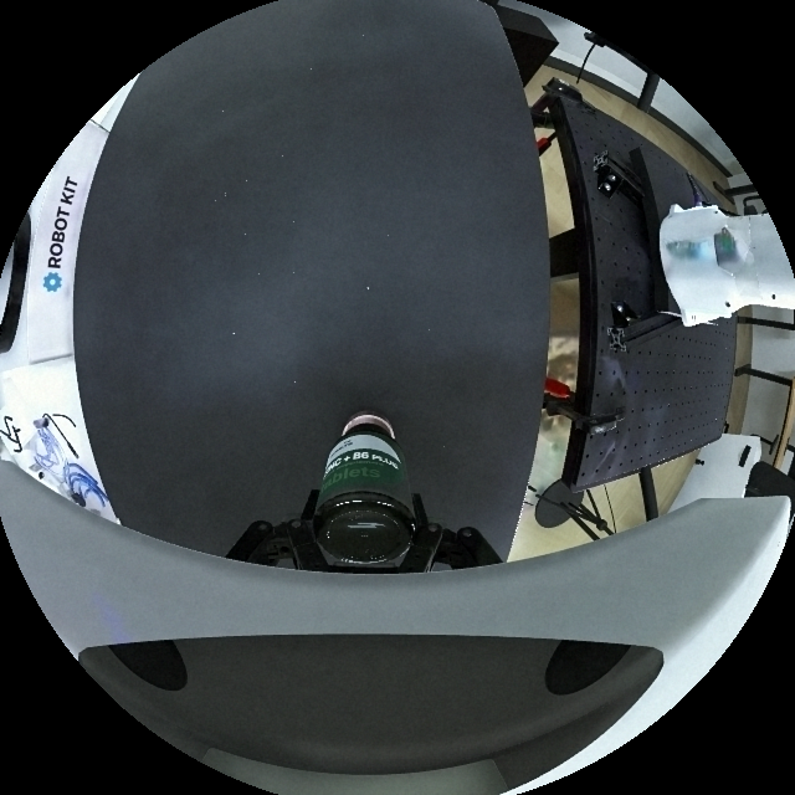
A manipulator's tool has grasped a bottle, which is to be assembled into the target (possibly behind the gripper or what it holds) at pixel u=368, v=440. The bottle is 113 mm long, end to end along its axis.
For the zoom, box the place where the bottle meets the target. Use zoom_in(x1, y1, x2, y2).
zoom_in(260, 390, 450, 580)
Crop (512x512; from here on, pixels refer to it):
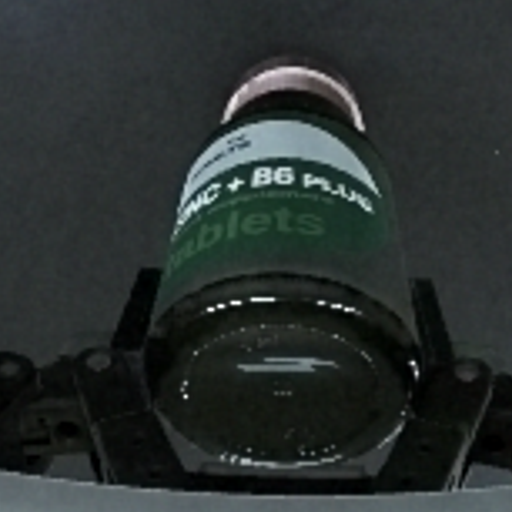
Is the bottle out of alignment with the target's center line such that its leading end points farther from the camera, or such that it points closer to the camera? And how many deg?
Closer, 6.0°
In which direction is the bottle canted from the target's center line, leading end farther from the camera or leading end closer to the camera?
Closer
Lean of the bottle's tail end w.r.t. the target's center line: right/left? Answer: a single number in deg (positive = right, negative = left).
-0.8
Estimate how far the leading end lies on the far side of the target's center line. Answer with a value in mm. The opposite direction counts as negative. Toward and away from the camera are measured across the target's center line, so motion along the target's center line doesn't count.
-4.2
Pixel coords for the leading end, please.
[290, 150]
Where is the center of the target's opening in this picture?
[292, 135]
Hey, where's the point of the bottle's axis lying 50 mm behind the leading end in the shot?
[287, 235]
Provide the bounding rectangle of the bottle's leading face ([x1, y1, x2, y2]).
[221, 87, 360, 208]
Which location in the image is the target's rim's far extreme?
[291, 193]
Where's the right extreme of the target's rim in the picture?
[357, 136]
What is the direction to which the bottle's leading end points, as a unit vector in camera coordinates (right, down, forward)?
[-0.07, -0.34, 0.94]
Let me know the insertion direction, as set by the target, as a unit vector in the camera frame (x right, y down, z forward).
[-0.09, -0.23, 0.97]
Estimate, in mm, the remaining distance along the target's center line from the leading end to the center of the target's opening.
Can't tell exactly from this far: roughly 6 to 36 mm. A closer look would settle it.
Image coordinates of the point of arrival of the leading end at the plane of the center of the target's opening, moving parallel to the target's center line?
[291, 124]
